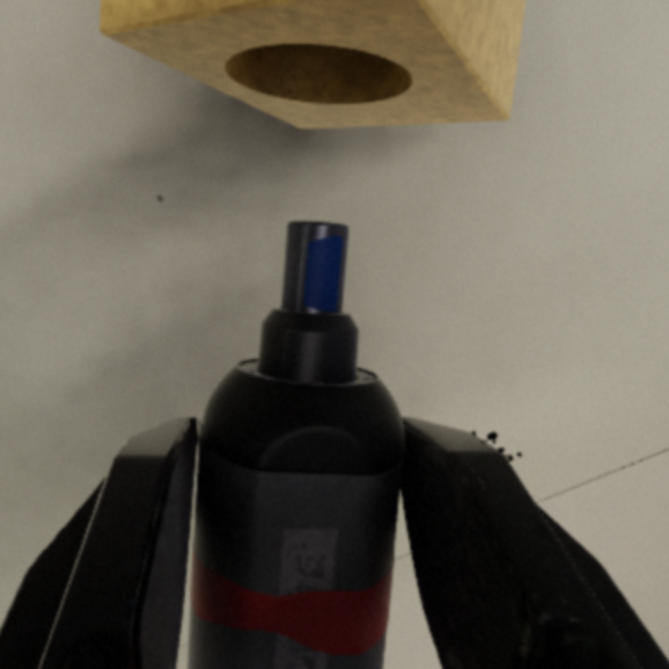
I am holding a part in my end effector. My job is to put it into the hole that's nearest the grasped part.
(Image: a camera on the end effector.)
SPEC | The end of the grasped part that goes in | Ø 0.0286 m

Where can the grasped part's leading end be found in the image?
(318, 223)
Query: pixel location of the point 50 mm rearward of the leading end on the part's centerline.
(294, 512)
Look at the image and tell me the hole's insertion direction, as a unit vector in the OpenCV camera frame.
[0.09, -0.99, -0.12]
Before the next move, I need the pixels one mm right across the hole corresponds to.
6.1
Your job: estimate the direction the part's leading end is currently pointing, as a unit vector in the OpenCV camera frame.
[0.07, -0.99, -0.12]
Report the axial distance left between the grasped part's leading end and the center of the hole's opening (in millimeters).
23.5 mm
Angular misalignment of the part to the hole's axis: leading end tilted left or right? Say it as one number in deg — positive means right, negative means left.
-1
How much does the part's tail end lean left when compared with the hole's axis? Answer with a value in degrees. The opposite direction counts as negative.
-1
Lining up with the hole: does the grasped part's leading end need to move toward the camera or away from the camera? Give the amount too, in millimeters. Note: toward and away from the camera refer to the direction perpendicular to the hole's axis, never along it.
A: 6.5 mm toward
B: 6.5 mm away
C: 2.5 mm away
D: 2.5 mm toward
C
